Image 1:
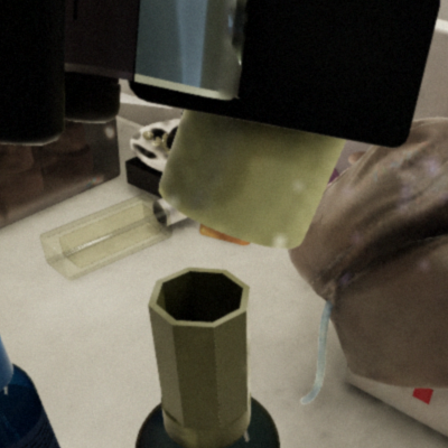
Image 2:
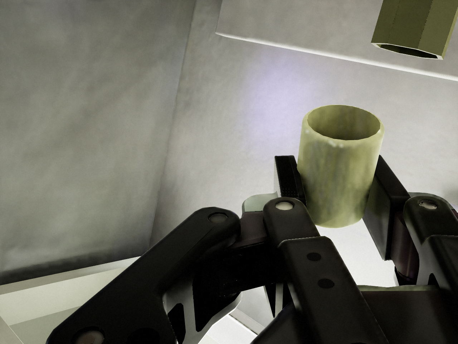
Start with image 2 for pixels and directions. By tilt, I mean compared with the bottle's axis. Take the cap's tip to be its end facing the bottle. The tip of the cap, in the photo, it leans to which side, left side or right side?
left
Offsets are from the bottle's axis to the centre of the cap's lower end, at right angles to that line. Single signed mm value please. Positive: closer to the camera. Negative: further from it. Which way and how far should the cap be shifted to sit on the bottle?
1.7
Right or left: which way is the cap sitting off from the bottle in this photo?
left
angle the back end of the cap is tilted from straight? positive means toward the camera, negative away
-26°
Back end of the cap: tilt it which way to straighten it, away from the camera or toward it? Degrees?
Toward the camera, 26°
